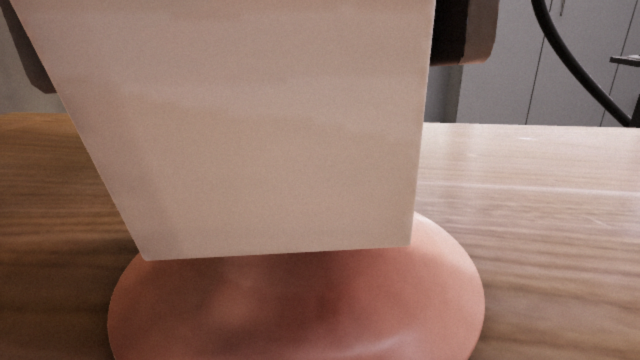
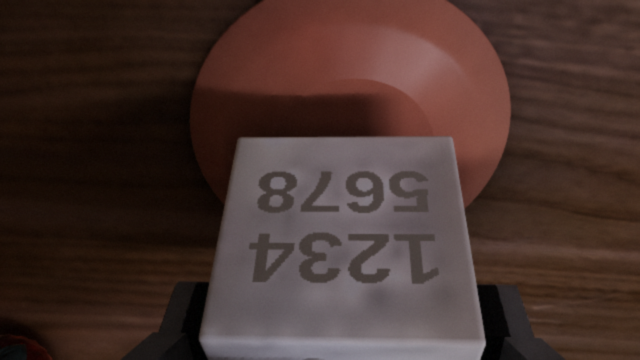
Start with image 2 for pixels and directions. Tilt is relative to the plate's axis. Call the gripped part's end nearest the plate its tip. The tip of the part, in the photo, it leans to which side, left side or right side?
right

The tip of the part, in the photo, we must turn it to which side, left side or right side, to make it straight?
left

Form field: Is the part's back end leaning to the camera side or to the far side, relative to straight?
The back end leans 12° to the far side.

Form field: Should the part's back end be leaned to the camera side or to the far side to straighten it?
The back end should be leaned 12° to the camera side.

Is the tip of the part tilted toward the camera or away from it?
toward

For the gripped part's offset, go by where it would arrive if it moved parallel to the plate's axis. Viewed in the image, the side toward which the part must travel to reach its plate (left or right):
Right

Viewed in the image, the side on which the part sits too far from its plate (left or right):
Left

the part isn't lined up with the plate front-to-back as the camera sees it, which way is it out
back, away from the camera

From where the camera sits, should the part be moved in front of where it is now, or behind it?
in front

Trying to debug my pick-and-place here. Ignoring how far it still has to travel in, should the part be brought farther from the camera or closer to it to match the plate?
Closer
